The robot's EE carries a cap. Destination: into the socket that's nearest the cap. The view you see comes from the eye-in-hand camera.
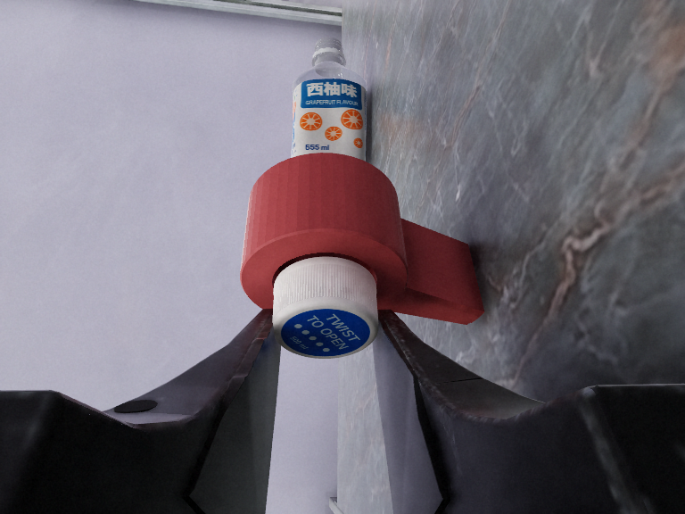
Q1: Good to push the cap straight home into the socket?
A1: Not yet. Swing the cap's rear end 4° away from the camera, pivoting on its leading end. Then guide it straight in.
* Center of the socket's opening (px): (324, 284)
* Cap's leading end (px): (325, 289)
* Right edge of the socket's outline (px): (376, 283)
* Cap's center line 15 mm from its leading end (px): (325, 332)
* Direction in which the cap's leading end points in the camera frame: [-0.03, -0.76, 0.65]
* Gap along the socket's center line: 2.0 mm
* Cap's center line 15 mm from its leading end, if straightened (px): (325, 334)
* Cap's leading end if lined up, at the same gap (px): (324, 289)
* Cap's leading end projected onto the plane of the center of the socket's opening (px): (325, 283)
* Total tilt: 4°
